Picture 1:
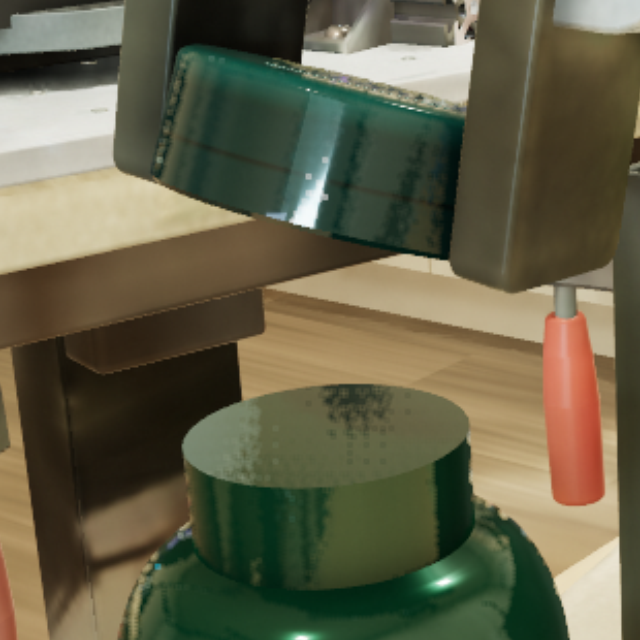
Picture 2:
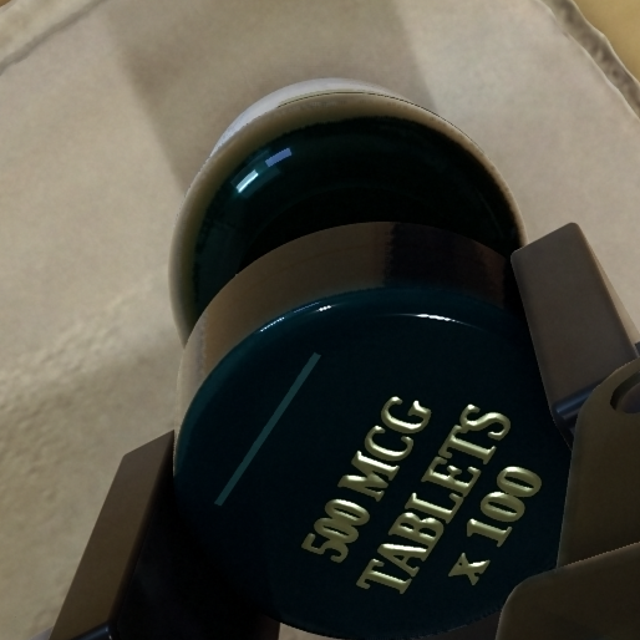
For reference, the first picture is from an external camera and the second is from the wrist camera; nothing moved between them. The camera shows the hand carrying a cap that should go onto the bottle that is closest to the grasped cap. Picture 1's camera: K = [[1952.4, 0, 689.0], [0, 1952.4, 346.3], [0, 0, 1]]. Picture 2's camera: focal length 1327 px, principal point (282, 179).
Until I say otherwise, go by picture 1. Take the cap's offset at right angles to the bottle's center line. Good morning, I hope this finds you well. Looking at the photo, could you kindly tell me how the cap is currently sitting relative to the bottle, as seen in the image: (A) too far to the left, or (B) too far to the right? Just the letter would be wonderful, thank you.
B

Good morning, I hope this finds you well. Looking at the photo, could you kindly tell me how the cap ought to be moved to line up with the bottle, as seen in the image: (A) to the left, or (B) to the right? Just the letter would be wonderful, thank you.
A

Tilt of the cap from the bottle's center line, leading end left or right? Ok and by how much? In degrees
Left, 17°

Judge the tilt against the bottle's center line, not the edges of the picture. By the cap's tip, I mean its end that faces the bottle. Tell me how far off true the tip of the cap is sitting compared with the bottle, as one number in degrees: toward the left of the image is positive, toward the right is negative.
17°

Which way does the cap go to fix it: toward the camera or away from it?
Toward the camera, 2 mm.

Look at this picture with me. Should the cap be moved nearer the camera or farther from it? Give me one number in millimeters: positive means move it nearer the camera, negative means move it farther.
+2 mm

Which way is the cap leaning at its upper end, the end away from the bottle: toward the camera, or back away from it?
Back away from it

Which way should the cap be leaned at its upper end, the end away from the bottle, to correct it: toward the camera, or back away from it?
Toward the camera
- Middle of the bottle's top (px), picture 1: (327, 432)
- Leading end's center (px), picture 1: (341, 219)
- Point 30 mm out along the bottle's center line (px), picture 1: (305, 159)
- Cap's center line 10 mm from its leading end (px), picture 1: (362, 126)
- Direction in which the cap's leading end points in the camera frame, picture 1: [-0.24, 0.96, 0.12]
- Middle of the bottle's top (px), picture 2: (359, 315)
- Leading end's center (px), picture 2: (374, 396)
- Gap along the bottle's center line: 23 mm
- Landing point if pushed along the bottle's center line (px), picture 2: (362, 345)
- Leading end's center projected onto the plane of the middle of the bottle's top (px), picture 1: (357, 424)
